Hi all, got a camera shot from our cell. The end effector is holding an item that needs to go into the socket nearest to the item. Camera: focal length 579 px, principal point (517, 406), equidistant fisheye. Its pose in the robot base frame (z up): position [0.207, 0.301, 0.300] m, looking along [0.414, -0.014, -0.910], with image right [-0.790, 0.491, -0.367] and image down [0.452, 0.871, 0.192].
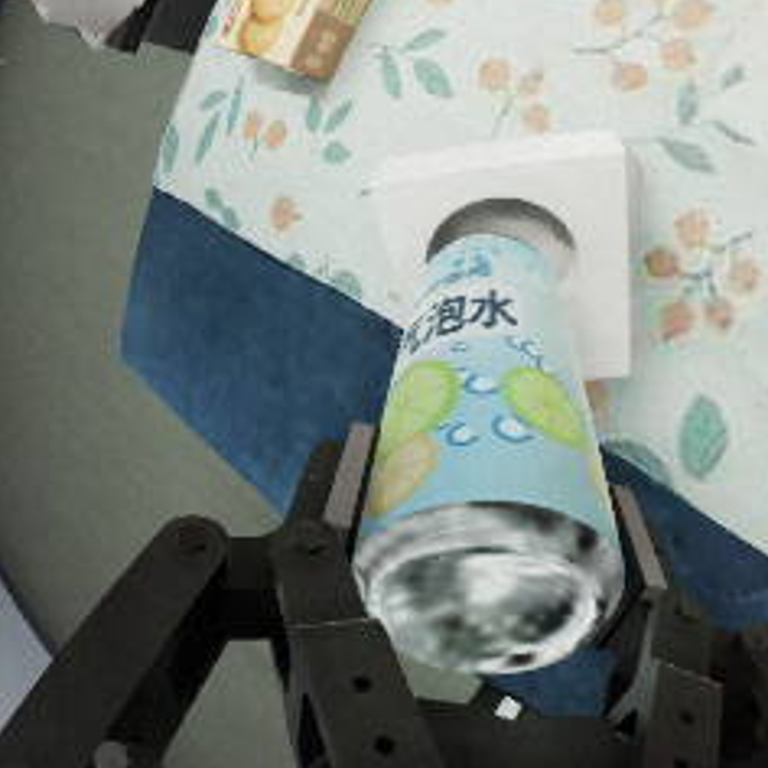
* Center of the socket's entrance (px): (502, 267)
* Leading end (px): (488, 292)
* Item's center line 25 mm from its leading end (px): (487, 321)
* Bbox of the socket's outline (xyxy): [424, 197, 579, 329]
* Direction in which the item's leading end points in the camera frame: [-0.04, -0.59, 0.81]

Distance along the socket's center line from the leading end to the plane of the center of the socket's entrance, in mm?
Can't tell exactly at this size: roughly 0 to 20 mm. A closer look would help.
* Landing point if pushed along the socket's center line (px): (488, 284)

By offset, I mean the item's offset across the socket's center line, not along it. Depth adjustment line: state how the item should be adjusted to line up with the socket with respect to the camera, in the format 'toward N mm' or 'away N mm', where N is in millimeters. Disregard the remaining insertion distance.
toward 8.0 mm

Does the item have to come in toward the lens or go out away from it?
in

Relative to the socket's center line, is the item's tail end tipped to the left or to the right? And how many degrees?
1 degree right

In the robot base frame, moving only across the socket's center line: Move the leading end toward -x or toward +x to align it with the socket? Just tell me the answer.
-x

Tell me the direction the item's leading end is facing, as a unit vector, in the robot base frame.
[0.10, -0.54, -0.83]

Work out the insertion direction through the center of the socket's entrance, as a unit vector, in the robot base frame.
[0.00, -0.62, -0.78]

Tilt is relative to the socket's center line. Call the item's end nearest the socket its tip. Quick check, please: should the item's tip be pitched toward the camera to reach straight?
Yes

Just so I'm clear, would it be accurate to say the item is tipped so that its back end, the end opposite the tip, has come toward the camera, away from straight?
Yes

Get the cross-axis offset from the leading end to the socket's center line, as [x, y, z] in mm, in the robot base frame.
[-9.2, -2.1, 1.7]
